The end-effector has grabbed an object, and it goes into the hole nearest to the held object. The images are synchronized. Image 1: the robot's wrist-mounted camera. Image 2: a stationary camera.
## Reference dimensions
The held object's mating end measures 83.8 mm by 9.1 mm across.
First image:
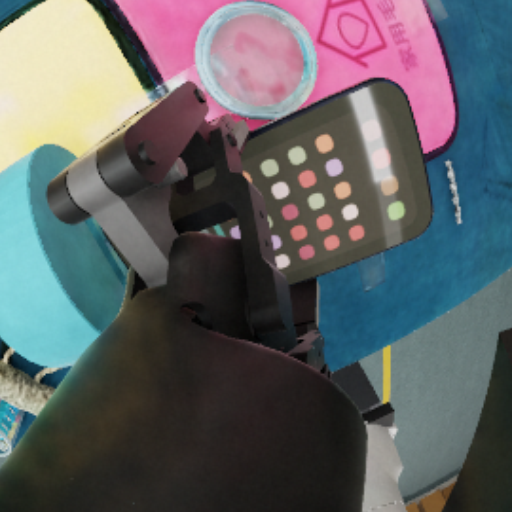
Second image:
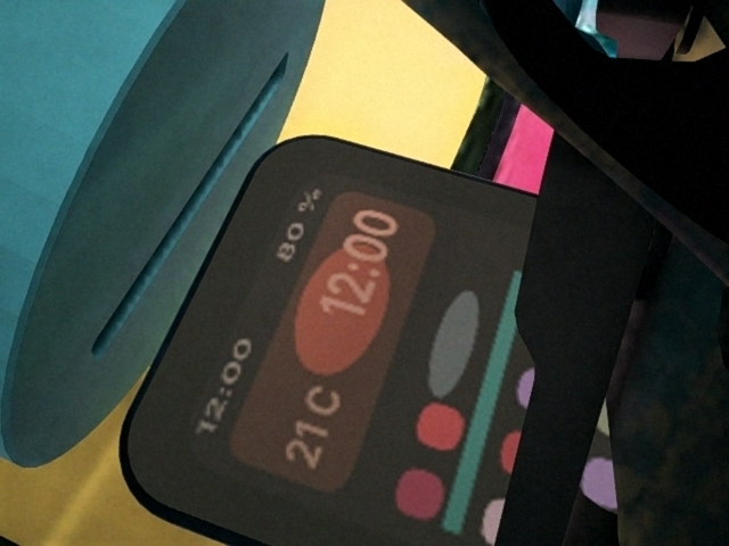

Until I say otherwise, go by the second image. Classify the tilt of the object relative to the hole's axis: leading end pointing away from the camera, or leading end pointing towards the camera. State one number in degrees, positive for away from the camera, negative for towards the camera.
+11
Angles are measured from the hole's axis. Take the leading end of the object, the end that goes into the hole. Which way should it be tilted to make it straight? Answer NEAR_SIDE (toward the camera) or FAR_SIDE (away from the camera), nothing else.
NEAR_SIDE
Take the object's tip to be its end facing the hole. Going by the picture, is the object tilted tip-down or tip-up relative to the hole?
tip-down
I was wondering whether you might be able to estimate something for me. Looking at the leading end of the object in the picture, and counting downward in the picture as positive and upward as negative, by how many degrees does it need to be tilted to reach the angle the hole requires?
-9°
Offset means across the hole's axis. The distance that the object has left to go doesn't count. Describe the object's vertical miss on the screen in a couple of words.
Too far down
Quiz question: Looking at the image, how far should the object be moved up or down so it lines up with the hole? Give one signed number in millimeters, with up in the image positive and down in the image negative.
+19 mm
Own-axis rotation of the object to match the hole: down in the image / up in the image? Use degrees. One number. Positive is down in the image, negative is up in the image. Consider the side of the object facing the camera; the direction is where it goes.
-1
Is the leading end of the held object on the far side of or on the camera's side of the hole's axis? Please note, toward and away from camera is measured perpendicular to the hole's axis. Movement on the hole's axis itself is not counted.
Camera's side
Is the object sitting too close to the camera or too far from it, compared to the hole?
Too close
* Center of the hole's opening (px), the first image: (99, 239)
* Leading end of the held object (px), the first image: (132, 271)
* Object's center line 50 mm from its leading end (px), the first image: (206, 241)
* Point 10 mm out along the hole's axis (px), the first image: (113, 233)
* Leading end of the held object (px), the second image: (195, 288)
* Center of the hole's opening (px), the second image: (201, 192)
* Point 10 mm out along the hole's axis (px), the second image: (241, 212)
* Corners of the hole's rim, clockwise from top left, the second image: (289, 47), (284, 76), (97, 363), (89, 348)
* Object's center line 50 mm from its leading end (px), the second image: (436, 366)
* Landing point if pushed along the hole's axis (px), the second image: (141, 261)
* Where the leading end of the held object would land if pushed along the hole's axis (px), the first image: (115, 279)
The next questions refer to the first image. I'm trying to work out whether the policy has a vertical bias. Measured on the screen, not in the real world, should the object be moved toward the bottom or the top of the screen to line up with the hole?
Top
